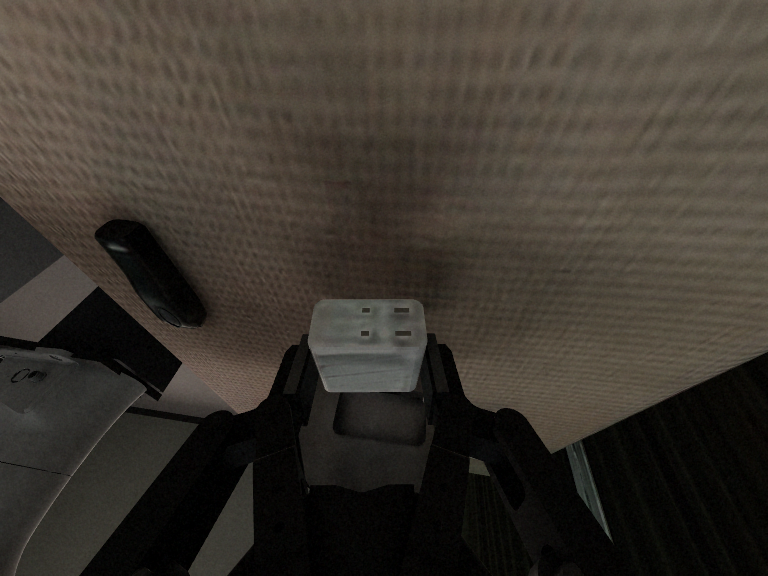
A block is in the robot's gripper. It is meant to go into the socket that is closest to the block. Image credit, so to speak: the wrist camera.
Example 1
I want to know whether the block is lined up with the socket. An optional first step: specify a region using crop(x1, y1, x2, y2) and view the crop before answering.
crop(280, 250, 510, 480)
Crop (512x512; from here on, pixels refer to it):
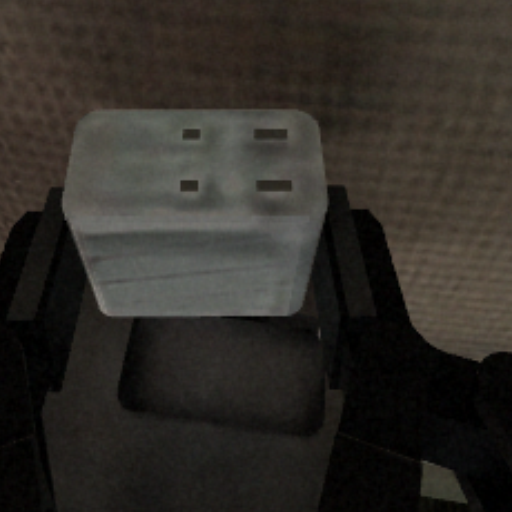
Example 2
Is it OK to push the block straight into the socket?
No. Twist the block 8° clockwise, as seen from its back end. Move the block 6.1 mm right and 13.4 mm toward the camera. Then push it straight in.
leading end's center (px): [201, 266]
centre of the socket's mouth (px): [225, 361]
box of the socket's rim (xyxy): [112, 292, 327, 440]
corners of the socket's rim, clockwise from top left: [139, 292], [327, 317], [323, 440], [112, 409]
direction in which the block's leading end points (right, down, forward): [-0.01, 0.65, 0.76]
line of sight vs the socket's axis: 18°
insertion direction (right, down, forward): [-0.02, 0.66, 0.75]
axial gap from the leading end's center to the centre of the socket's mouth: 33.7 mm
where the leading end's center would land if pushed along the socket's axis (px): [203, 315]
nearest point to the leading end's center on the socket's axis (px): [226, 316]
